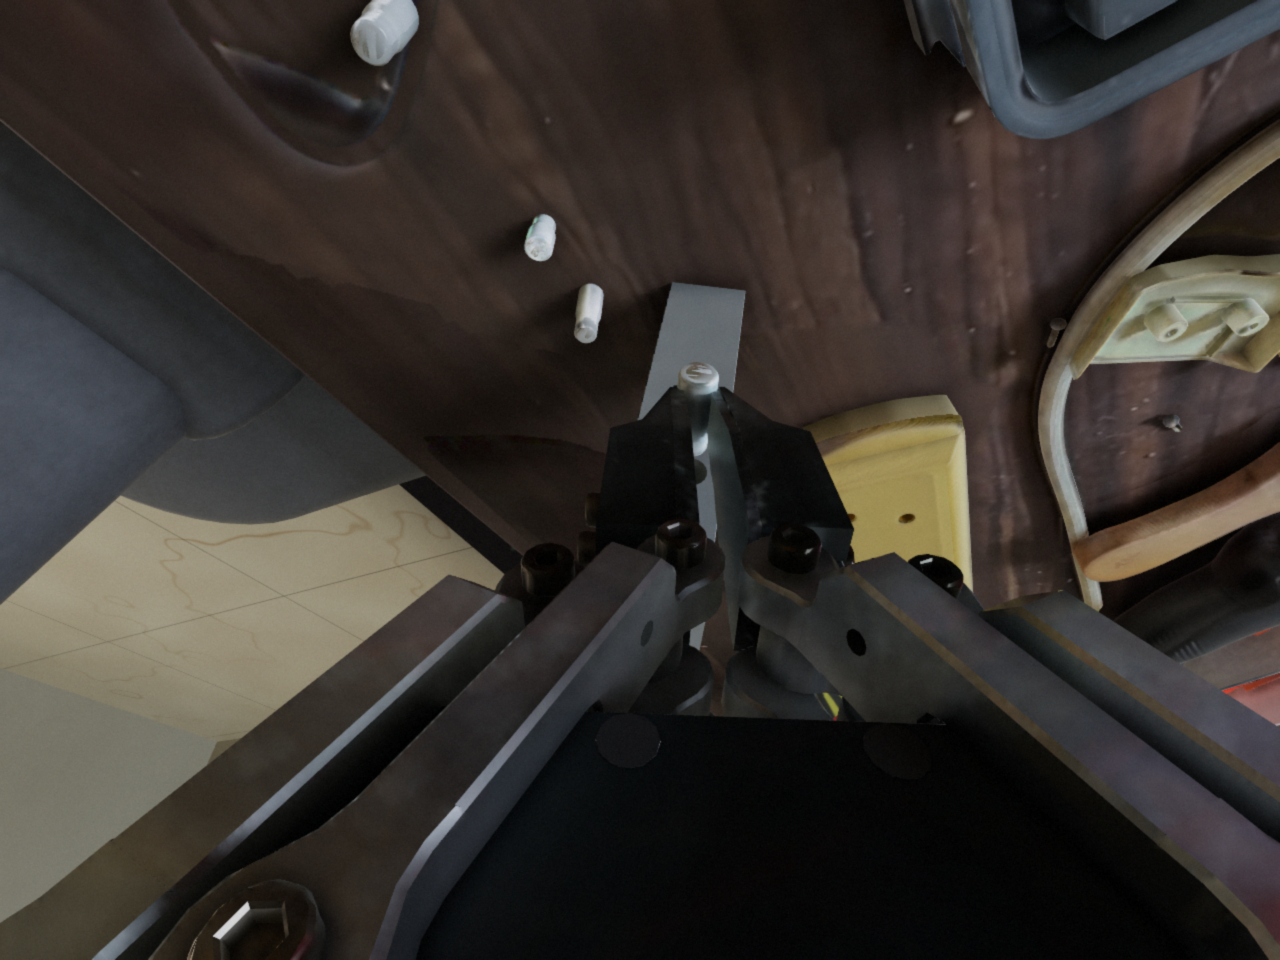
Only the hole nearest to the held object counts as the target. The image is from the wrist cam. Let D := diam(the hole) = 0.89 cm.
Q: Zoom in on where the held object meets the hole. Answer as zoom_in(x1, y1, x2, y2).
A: zoom_in(510, 330, 800, 620)
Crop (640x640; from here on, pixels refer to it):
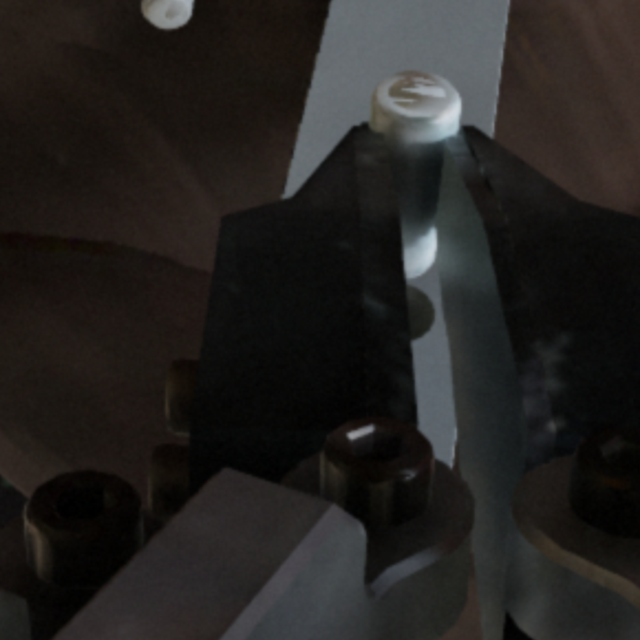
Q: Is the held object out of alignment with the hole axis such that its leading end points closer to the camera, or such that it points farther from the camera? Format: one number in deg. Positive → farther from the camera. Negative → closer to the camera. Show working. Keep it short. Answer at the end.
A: Leading end at (400,258)
10 mm back along its center line: (408,177)
If it were straight, that would be at (408,184)
The difference has a component of 7.3 px farther from the camera
At about 7.64 px/mm, that's 7.3 / 7.64 = 1.0 mm
Its back end leans asin(1.0 / 10) = 6° that way, so its leading end points closer to the camera
=> -6
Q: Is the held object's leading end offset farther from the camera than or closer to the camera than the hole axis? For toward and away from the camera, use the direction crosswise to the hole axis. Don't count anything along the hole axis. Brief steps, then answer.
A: Leading end at (400,258), hole at (395,312)
Gap along the axis ≈ 19.7 mm
Pushed straight in, it lands at (385,380)
Its miss has a component of 69.2 px closer to the camera
Scale that way ≈ 7.05 px/mm
Offset = 69.2 / 7.05 = 9.8 mm
=> Closer
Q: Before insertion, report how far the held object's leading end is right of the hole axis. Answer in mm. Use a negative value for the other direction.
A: -0.2
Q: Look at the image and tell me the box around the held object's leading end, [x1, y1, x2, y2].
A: [365, 235, 434, 281]
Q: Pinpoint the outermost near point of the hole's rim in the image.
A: (391,342)
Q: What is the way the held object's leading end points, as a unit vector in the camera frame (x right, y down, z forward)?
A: [-0.02, 0.70, 0.71]
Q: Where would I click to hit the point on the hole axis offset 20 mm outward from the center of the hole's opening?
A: (410,185)
